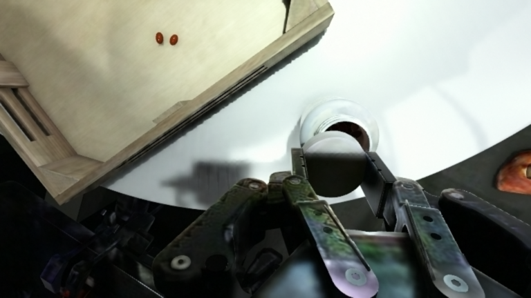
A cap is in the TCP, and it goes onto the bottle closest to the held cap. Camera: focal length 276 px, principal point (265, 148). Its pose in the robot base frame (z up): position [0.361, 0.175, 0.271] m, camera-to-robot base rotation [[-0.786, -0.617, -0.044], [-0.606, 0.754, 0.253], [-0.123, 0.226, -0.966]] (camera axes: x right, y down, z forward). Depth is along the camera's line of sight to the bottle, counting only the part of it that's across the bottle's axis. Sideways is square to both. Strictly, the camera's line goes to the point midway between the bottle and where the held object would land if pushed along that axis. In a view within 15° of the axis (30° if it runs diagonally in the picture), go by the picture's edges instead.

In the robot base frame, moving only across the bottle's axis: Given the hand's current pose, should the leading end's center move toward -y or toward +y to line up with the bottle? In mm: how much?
12.1 mm -y
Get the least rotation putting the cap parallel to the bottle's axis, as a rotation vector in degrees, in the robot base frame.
[5, 10, 0]
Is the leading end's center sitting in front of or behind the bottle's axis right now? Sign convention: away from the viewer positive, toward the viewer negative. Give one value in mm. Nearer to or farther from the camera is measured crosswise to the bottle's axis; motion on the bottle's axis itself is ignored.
2.9
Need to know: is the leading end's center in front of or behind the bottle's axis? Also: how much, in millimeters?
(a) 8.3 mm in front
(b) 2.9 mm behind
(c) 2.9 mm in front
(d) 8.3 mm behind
b
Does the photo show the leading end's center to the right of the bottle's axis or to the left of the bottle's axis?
left
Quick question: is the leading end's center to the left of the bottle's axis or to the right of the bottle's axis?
left
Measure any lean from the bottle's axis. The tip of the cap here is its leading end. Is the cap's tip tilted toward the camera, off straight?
Yes.
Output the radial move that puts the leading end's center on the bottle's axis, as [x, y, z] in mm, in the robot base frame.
[-1.9, -12.1, 0.0]
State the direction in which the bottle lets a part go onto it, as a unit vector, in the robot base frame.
[0.00, 0.00, -1.00]
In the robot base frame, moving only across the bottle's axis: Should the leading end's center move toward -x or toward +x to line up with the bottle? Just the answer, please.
-x
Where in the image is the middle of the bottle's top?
(344, 145)
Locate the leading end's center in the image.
(330, 161)
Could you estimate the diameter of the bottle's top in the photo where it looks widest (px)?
57
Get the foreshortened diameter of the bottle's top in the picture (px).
53
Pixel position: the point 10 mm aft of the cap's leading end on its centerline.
(333, 168)
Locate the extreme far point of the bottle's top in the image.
(356, 169)
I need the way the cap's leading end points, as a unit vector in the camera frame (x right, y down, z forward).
[0.04, -0.40, 0.92]
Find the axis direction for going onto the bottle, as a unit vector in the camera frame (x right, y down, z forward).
[0.12, -0.23, 0.97]
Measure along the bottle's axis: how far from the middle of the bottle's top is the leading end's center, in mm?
7.1 mm
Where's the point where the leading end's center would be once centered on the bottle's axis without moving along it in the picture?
(346, 148)
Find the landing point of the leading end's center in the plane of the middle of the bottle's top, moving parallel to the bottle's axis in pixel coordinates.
(329, 158)
